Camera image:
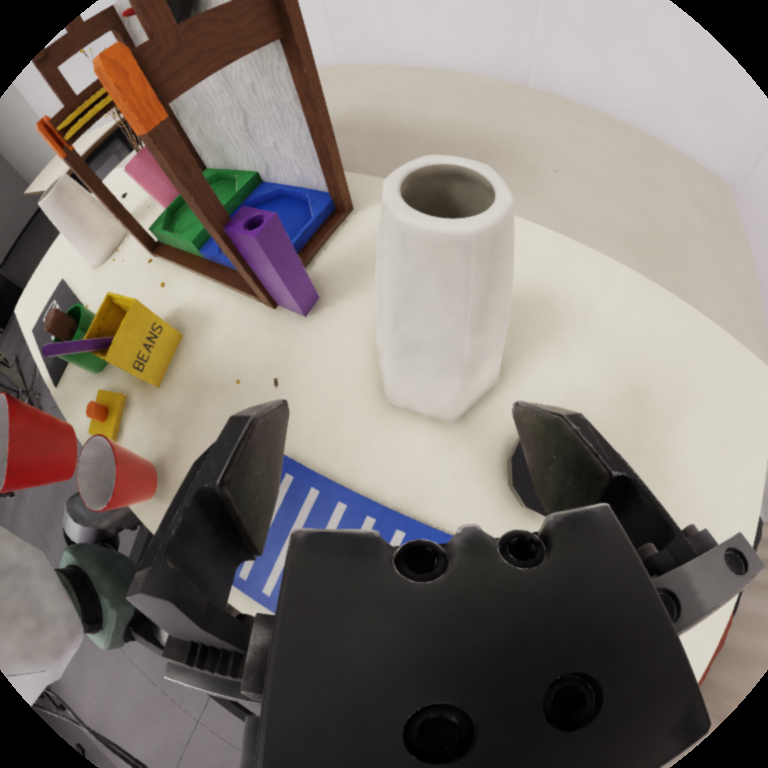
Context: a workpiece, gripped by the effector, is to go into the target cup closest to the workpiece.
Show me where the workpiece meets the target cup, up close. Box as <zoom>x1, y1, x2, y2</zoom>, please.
<zoom>0, 370, 170, 540</zoom>
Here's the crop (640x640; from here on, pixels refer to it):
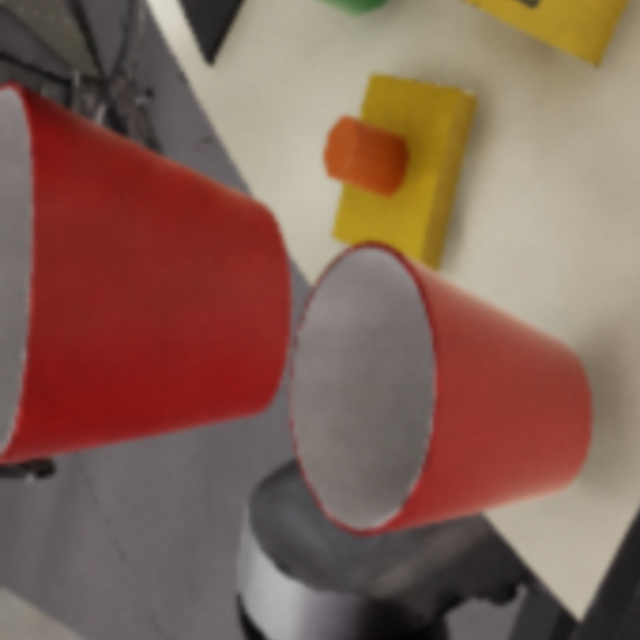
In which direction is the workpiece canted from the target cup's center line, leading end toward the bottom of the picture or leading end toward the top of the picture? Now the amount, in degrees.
Up, 6°
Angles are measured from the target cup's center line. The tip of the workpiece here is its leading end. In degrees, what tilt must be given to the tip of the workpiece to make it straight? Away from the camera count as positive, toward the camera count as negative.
+3°
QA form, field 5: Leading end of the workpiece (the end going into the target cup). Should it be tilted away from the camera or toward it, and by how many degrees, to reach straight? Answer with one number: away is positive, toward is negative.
3°
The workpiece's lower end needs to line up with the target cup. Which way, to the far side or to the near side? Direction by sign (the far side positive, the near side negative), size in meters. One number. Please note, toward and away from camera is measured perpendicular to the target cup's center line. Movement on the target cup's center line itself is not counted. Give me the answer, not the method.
0.0058
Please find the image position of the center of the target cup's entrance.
[357, 386]
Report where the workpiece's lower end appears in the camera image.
[248, 307]
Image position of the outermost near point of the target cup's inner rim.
[432, 402]
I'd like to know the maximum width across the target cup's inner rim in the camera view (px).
276 px
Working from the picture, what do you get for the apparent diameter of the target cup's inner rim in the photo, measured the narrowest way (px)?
139 px
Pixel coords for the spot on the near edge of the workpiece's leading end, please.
[293, 315]
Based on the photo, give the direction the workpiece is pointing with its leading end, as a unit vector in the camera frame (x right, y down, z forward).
[0.16, 0.22, 0.96]
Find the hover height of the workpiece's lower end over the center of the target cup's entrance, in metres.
0.0299 m
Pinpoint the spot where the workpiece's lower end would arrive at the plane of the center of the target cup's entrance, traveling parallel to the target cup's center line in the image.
[378, 337]
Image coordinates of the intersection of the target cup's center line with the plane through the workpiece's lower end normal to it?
[228, 362]
